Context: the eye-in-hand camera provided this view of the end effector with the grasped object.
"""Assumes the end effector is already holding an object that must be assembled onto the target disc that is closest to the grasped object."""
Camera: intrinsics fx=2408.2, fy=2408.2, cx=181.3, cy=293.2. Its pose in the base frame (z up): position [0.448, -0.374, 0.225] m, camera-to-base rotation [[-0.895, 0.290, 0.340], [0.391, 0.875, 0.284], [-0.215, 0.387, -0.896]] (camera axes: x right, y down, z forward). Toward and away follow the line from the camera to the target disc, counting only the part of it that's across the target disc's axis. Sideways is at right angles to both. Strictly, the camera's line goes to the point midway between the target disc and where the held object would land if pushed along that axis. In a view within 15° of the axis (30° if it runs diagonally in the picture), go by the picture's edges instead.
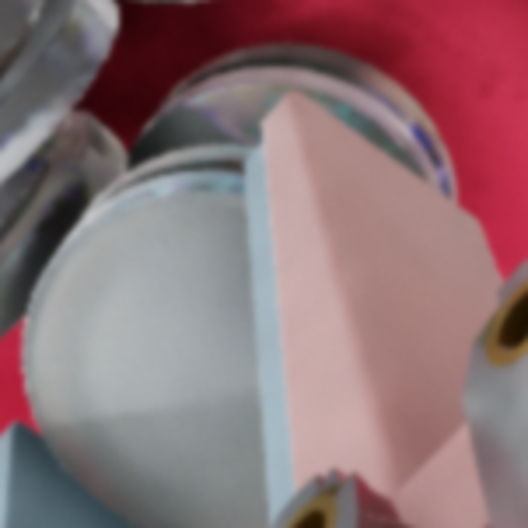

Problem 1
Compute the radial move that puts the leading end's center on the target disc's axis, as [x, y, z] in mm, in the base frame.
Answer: [0.1, 0.2, 0.0]
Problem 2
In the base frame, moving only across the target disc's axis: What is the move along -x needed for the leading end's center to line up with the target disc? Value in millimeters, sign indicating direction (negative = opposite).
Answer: 0
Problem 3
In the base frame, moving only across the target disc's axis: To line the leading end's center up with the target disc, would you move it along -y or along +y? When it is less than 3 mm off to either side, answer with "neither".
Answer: neither
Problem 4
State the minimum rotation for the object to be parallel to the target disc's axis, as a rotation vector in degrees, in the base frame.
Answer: [-2, 3, 0]
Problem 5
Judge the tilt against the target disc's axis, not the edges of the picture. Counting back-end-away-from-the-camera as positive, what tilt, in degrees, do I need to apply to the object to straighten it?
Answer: 3 degrees
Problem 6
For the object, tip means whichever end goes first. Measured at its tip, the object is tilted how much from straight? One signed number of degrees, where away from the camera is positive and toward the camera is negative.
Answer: +3°
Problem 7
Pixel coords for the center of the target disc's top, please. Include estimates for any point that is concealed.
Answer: (271, 245)
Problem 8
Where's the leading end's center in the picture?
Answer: (235, 319)
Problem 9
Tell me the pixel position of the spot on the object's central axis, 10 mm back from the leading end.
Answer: (216, 361)
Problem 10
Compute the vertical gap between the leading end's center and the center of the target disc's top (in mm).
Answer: 18
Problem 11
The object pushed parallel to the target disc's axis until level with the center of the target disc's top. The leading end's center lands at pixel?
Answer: (272, 244)
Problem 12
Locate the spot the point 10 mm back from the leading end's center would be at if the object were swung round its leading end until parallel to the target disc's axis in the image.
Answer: (212, 366)
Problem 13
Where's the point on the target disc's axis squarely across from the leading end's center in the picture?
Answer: (234, 321)
